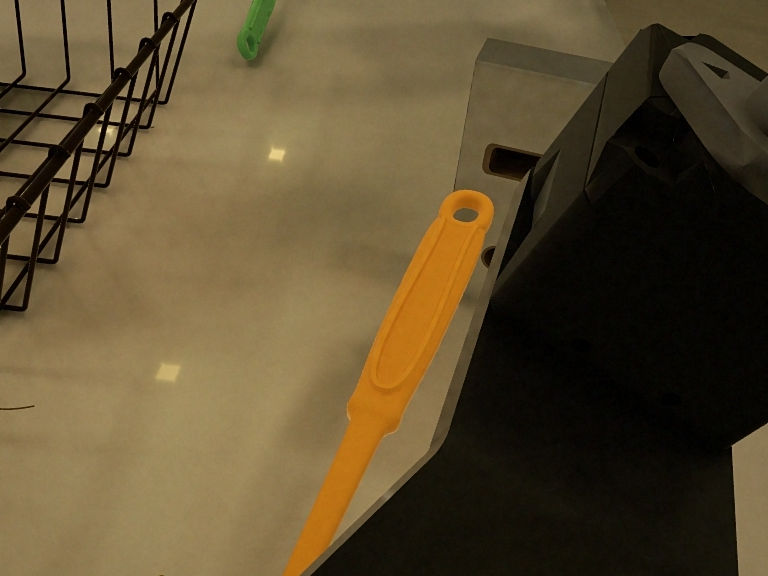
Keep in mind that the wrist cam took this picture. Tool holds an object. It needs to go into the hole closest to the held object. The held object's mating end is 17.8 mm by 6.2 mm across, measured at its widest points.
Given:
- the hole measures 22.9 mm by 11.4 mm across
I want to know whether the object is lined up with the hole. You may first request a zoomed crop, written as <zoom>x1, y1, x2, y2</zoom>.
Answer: <zoom>360, 100, 610, 350</zoom>
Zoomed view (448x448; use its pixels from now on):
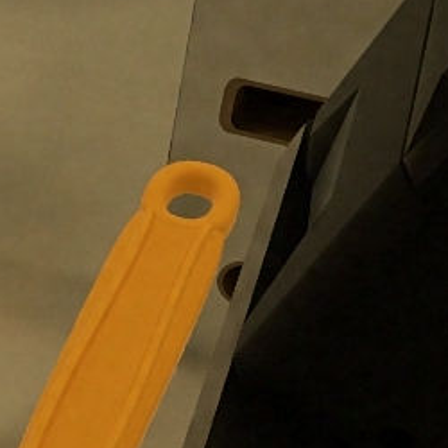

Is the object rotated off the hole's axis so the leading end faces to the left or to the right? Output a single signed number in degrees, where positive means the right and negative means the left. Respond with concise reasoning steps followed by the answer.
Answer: Leading end at (205, 173)
50 mm back along its center line: (132, 329)
If it were straight, that would be at (143, 325)
The difference has a component of 9.1 px to the left
At about 5.93 px/mm, that's 9.1 / 5.93 = 1.5 mm
Its tail end leans asin(1.5 / 50) = 2° that way, so its leading end points to the right
Answer: 2

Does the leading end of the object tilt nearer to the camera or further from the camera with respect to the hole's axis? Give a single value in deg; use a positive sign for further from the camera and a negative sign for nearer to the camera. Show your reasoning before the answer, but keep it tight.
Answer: Leading end at (205, 173)
50 mm back along its center line: (132, 329)
If it were straight, that would be at (143, 325)
The difference has a component of 8.4 px further from the camera
At about 4.52 px/mm, that's 8.4 / 4.52 = 1.9 mm
Its tail end leans asin(1.9 / 50) = 2° that way, so its leading end points nearer to the camera
Answer: -2

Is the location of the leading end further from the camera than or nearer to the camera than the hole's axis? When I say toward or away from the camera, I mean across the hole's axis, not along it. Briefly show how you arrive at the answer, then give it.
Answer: Leading end at (205, 173), hole at (284, 117)
Gap along the axis ≈ 39.0 mm
Pushed straight in, it lands at (242, 81)
Its miss has a component of 20.3 px nearer to the camera
Scale that way ≈ 4.08 px/mm
Offset = 20.3 / 4.08 = 5.0 mm
Answer: Nearer

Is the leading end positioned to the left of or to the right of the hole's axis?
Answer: Left

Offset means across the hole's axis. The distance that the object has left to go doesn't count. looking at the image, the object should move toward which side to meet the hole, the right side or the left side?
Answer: the right side

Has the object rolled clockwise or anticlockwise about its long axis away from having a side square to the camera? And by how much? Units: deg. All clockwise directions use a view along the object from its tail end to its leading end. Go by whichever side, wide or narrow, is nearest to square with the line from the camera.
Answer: 12 degrees anticlockwise

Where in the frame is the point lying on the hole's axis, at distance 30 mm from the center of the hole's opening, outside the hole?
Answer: (259, 188)

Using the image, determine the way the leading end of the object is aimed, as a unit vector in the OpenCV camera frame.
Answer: [0.33, -0.62, 0.71]
